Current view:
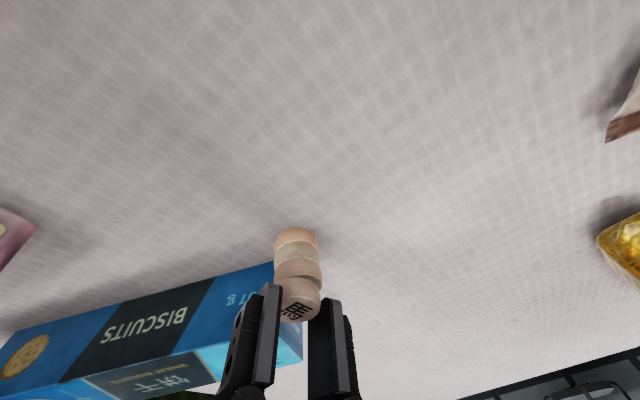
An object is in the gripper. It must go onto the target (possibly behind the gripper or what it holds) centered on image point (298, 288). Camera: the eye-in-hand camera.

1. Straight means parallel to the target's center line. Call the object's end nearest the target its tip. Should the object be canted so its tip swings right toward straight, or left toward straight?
Left
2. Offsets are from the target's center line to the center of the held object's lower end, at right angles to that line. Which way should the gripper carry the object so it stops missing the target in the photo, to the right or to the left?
It should carry it to the right.
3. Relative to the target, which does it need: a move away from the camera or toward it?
away
